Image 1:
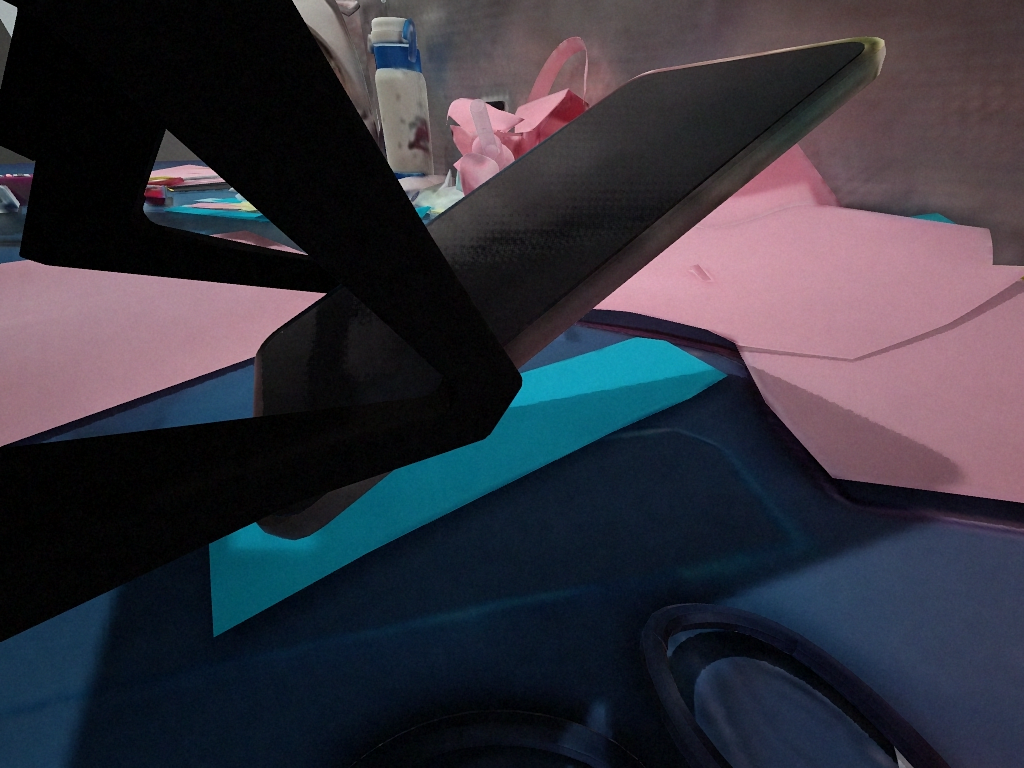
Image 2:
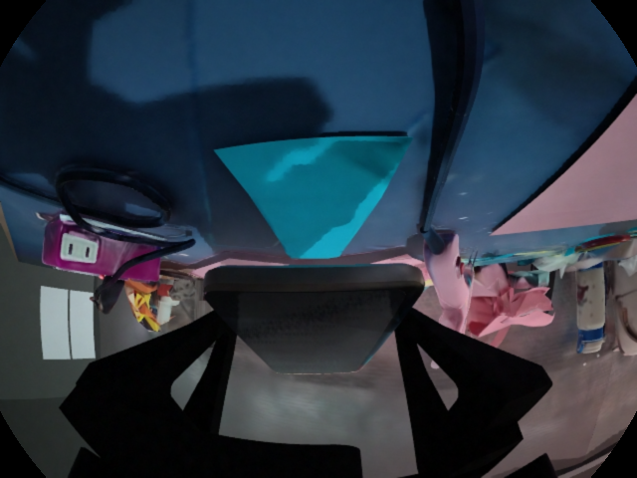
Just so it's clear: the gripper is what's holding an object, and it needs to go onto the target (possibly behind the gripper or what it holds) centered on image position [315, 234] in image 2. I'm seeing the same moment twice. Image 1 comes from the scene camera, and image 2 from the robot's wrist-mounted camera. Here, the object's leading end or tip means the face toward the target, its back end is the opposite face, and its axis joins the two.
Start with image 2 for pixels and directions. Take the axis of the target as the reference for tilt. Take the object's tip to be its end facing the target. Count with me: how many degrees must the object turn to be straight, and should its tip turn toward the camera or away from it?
27 degrees, toward the camera.
